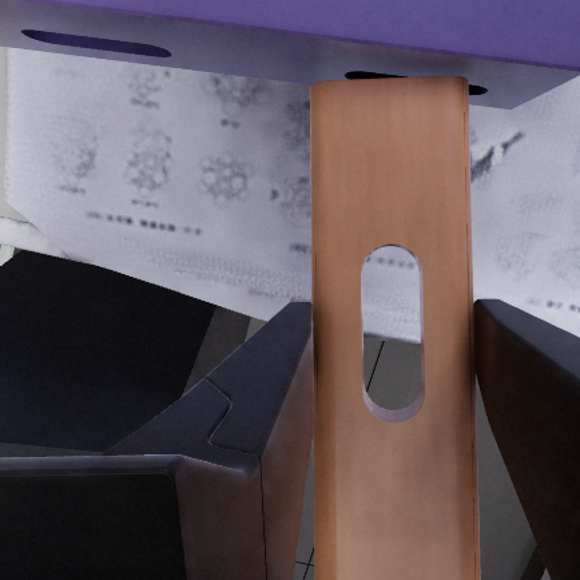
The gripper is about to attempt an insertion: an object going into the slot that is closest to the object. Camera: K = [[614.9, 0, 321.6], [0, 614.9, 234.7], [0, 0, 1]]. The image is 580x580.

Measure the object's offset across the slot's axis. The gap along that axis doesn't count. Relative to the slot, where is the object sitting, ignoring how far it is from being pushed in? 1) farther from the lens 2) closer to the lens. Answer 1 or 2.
2

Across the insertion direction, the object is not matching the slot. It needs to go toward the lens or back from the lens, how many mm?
Back from the lens, 14.0 mm.

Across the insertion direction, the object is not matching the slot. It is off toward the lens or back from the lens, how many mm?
Toward the lens, 14.0 mm.

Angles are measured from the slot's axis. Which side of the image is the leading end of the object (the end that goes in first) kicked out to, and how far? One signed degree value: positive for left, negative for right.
8°

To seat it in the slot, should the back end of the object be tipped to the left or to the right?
left

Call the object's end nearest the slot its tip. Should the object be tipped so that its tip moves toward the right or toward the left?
Its tip should move toward the right.

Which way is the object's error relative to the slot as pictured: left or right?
Left

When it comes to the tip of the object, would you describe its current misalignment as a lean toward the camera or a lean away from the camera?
Away

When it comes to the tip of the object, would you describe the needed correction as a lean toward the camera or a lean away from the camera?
Toward
